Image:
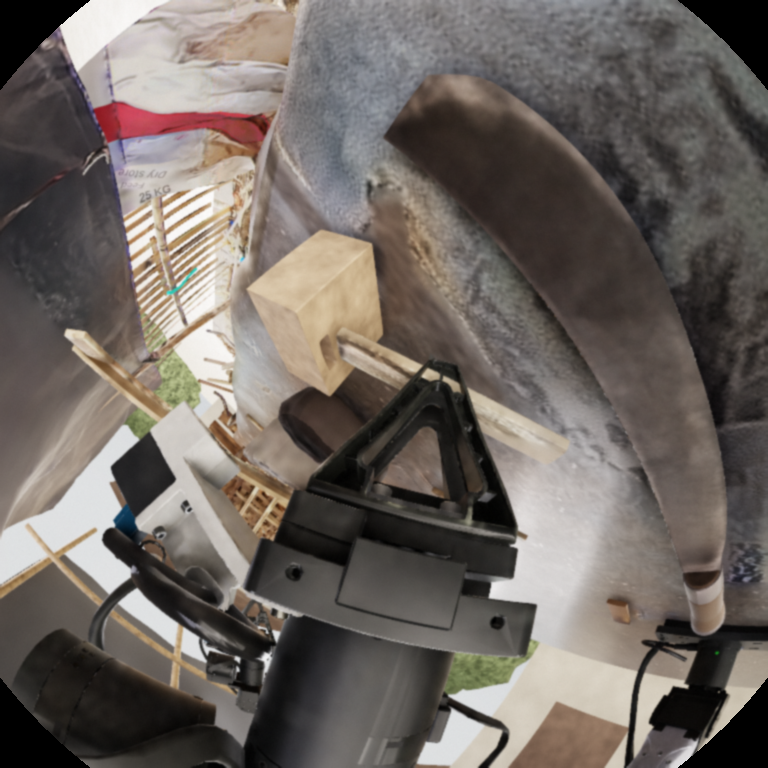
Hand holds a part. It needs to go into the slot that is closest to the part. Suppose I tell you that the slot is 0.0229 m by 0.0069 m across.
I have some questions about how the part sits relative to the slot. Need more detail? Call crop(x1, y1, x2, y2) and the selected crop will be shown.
crop(300, 260, 460, 420)
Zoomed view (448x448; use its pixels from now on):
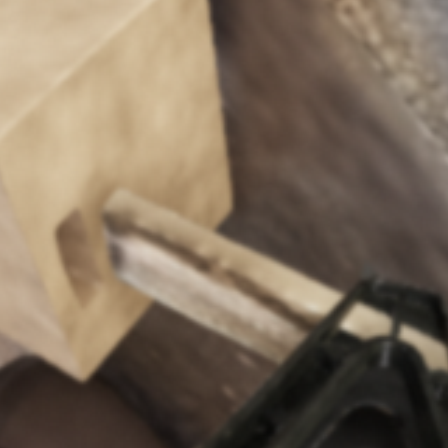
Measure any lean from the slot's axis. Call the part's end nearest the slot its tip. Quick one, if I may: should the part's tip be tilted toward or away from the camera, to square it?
Away
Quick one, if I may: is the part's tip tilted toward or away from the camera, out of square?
Toward
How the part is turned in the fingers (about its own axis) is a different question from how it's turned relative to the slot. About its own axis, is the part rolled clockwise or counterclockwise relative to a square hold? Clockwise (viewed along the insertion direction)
Counterclockwise
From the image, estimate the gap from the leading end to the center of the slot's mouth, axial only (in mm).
4
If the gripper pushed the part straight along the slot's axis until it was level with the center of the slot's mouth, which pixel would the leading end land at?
x=97, y=226
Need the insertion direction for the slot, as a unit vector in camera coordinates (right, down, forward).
[-0.82, -0.44, 0.36]
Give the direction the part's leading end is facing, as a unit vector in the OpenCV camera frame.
[-0.86, -0.44, 0.25]
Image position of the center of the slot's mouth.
x=79, y=261
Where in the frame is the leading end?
x=116, y=236
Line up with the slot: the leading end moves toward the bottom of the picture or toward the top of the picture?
Down
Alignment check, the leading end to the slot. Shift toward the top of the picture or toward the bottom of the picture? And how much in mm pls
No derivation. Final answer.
7 mm down
